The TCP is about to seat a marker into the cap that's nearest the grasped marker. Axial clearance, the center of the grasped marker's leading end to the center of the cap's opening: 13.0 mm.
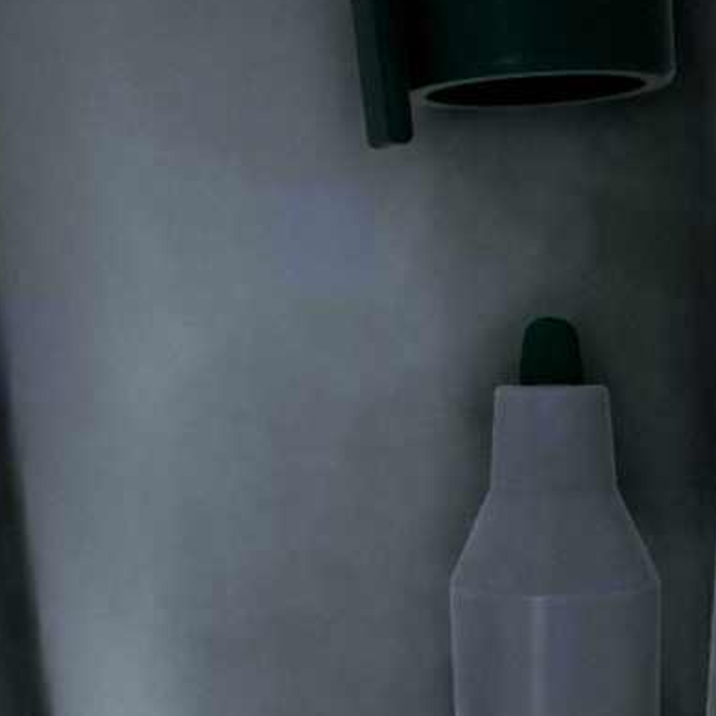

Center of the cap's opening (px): (536, 91)
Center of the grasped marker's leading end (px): (550, 317)
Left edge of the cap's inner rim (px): (424, 98)
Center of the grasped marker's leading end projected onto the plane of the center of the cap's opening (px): (531, 74)
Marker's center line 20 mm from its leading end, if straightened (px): (575, 636)

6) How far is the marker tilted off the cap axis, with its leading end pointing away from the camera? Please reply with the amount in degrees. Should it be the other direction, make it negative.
+5

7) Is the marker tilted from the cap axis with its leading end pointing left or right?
Right

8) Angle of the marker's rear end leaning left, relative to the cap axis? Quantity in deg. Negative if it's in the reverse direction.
+4

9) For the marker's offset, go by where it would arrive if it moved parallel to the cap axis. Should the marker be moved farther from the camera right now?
Yes

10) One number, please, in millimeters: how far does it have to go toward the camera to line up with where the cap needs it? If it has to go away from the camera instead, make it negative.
-7.7 mm
